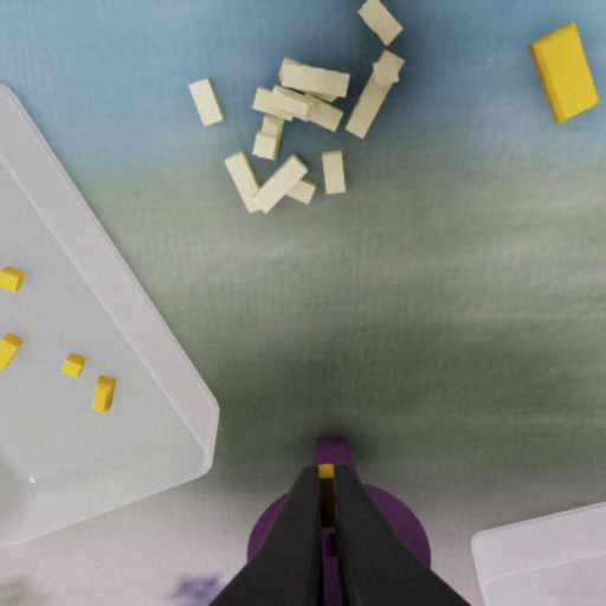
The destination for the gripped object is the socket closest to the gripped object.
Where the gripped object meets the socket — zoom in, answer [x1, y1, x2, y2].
[240, 396, 450, 606]
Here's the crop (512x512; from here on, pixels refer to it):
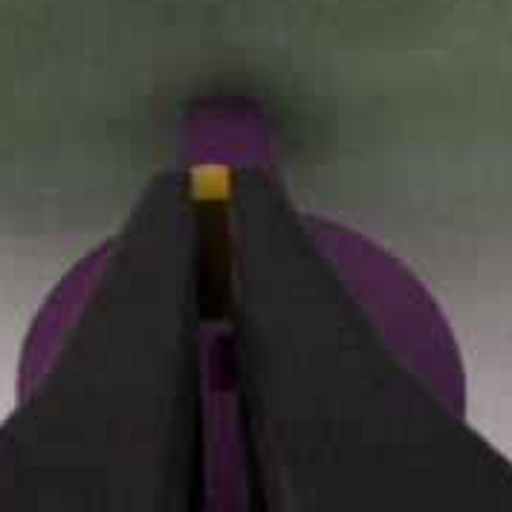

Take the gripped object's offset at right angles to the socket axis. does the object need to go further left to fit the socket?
no

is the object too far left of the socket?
yes

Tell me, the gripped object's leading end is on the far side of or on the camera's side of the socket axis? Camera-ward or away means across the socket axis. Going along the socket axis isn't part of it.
Camera's side

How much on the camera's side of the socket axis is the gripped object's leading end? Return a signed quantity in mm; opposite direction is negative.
5

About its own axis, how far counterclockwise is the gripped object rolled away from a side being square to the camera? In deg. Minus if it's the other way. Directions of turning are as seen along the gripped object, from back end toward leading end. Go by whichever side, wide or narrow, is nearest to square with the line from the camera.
0

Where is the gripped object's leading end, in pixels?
(214, 297)

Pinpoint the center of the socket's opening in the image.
(238, 361)

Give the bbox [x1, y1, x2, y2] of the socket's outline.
[206, 333, 271, 391]

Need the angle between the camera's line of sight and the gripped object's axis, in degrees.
44

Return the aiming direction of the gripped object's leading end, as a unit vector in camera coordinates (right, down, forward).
[0.05, 0.90, 0.42]

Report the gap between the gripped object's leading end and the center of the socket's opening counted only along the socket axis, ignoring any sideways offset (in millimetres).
13

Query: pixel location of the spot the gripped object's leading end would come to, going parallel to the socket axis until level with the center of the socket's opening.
(219, 412)
